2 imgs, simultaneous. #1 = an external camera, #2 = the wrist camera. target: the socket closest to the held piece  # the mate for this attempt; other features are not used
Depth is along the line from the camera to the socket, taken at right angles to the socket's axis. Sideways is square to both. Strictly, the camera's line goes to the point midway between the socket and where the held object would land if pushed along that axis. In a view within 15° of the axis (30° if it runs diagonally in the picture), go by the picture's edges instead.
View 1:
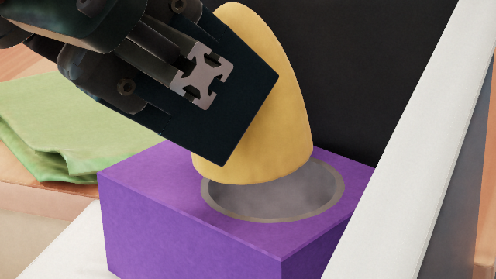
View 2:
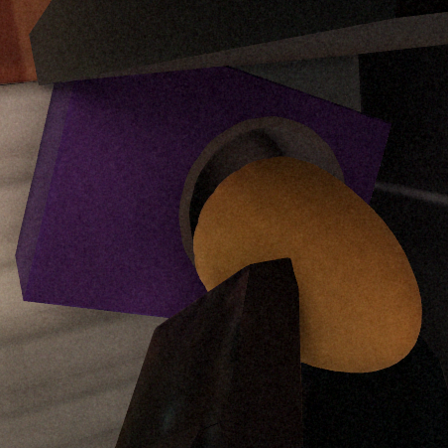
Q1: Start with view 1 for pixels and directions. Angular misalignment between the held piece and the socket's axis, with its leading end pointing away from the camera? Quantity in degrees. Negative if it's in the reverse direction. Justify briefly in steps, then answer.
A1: If it were straight, the held piece would be seen about 63° from end-on
It's seen about 60° from end-on
Its tail end leans 63 - 60 = 3° towards the camera, so its leading end points away from the camera
Answer: 3

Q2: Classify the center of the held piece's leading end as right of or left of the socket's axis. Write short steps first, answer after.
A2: Leading end at (252, 153), socket at (272, 184)
Gap along the axis ≈ 10.4 mm
Pushed straight in, it lands at (253, 187)
Its miss has a component of 18.5 px left
Scale that way ≈ 3.65 px/mm
Offset = 18.5 / 3.65 = 5.1 mm
Answer: left

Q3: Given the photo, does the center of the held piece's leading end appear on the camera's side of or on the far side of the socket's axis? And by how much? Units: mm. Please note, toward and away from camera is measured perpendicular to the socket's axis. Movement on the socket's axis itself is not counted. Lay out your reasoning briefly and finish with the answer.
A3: View 1: leading end at (252, 153), socket at (272, 184)
View 2: leading end at (273, 238), socket at (268, 210)
Let g be the gap along the axis, d the offset away from view 1's camera, and s the offset to the right in view 1
s ≈ -5.1 mm
In view 1 it looks 8.5 mm out along the axis: 0.87 g + 0.49 d + 0.01 s = 8.5
In view 2 it looks 2.9 mm out along the axis: 0.48 g - 0.68 d + 0.56 s = 2.9
Solving: g = 10.4 mm, d = -1.1 mm
Answer: camera's side, 1.1 mm

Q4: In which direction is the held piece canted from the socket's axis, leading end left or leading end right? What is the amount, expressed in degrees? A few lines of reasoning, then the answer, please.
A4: Leading end at (252, 153)
30 mm back along its center line: (238, 51)
If it were straight, that would be at (249, 48)
The difference has a component of 11.4 px left
At about 3.95 px/mm, that's 11.4 / 3.95 = 2.9 mm
Its tail end leans asin(2.9 / 30) = 6° that way, so its leading end points right
Answer: right, 6 degrees
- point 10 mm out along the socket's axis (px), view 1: (271, 152)
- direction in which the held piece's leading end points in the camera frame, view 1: [0.12, 0.87, 0.49]
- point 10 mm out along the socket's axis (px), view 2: (290, 220)
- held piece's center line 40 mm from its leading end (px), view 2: (390, 332)
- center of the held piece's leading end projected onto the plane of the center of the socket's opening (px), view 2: (251, 227)

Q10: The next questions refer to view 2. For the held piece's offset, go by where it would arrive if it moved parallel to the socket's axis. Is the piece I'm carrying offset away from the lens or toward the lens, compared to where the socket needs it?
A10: It's offset toward the lens.

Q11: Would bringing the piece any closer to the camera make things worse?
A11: Yes
